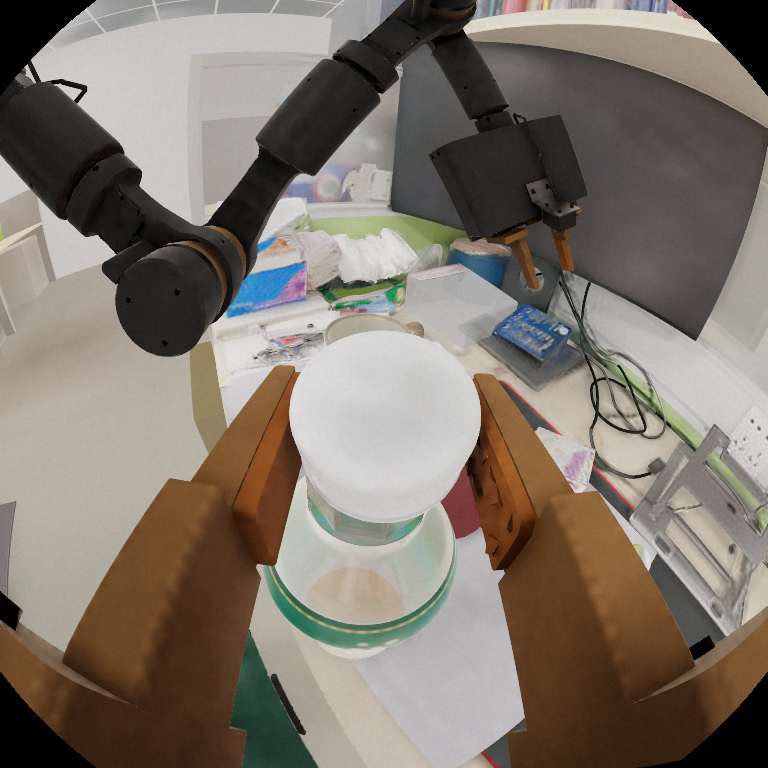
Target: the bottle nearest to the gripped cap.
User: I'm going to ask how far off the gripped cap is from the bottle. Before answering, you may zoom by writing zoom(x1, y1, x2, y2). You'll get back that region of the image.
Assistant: zoom(250, 330, 500, 580)
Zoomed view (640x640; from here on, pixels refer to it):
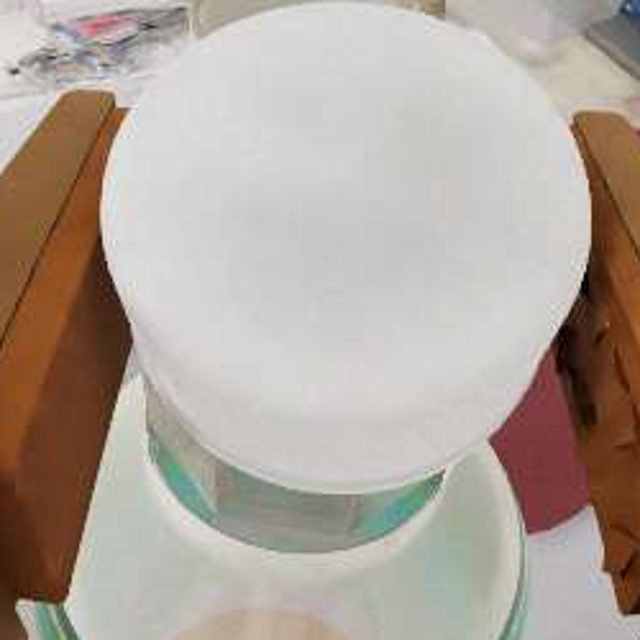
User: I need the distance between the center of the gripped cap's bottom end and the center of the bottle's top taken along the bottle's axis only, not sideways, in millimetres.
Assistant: 4 mm
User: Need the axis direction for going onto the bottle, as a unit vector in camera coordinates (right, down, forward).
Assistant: [-0.10, 0.76, 0.65]
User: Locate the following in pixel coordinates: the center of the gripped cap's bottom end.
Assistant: (340, 291)
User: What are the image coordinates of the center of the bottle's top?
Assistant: (308, 348)
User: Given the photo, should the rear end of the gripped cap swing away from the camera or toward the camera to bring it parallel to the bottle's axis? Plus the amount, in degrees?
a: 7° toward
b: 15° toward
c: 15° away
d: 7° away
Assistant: c
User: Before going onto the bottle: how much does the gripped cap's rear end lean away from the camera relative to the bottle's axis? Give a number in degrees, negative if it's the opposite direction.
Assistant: -15
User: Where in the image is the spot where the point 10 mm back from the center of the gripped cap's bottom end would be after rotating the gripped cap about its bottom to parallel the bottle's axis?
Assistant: (355, 194)
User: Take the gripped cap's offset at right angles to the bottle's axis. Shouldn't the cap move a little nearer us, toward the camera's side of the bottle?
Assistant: Yes
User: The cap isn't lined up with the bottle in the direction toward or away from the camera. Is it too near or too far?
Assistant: Too far
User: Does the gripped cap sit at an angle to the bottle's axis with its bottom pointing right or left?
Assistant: right
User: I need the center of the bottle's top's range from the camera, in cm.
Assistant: 6.4 cm
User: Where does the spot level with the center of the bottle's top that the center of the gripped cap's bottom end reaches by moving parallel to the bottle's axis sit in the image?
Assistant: (334, 326)
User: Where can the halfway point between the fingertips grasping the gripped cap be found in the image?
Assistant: (342, 180)
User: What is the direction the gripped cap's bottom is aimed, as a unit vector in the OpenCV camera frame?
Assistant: [-0.04, 0.58, 0.82]
